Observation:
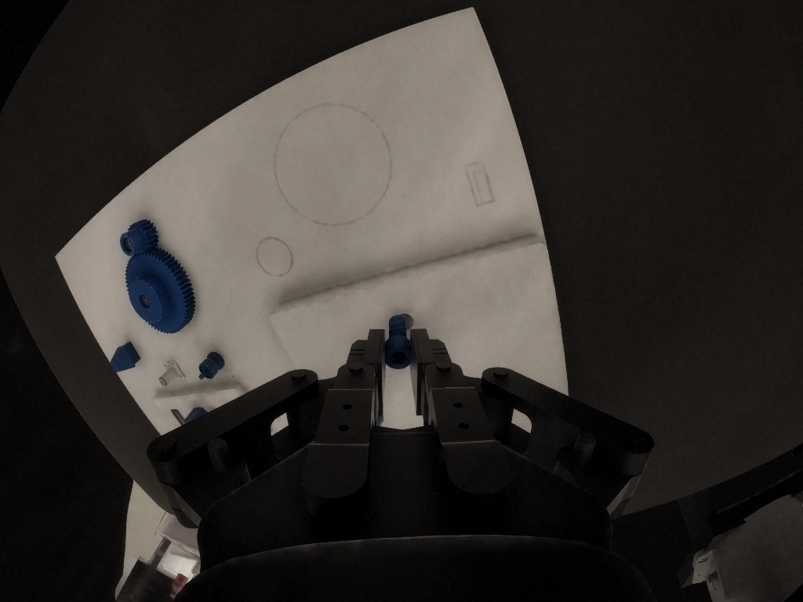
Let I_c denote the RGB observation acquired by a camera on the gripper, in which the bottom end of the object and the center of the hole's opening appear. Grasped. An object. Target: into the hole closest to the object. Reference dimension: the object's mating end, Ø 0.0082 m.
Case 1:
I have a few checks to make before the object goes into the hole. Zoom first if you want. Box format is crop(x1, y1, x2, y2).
crop(340, 270, 440, 370)
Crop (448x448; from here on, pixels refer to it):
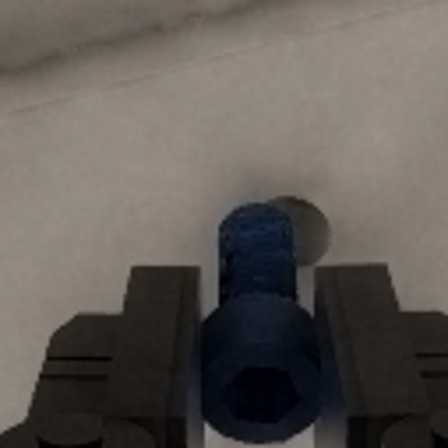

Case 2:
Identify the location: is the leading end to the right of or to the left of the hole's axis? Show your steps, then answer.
Leading end at [255, 231], hole at [289, 233]
Gap along the axis ≈ 4.2 mm
Pushed straight in, it lands at [261, 213]
Its miss has a component of 32.9 px to the left
Scale that way ≈ 8.97 px/mm
Offset = 32.9 / 8.97 = 3.7 mm
So: Left

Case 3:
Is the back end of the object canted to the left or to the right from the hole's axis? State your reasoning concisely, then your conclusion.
Leading end at [255, 231]
20 mm back along its center line: [258, 341]
If it were straight, that would be at [221, 330]
The difference has a component of 38.9 px to the right
At about 10.12 px/mm, that's 38.9 / 10.12 = 3.8 mm
Its back end leans asin(3.8 / 20) = 11° that way, so its leading end points to the left
So: Right

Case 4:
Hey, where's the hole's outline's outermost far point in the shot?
[279, 265]

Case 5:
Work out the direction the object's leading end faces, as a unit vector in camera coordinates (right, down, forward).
[-0.02, -0.50, 0.87]

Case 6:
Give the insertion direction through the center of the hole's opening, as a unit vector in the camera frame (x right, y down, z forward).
[0.16, -0.44, 0.88]

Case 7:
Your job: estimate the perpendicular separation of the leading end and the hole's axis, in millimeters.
3.9 mm
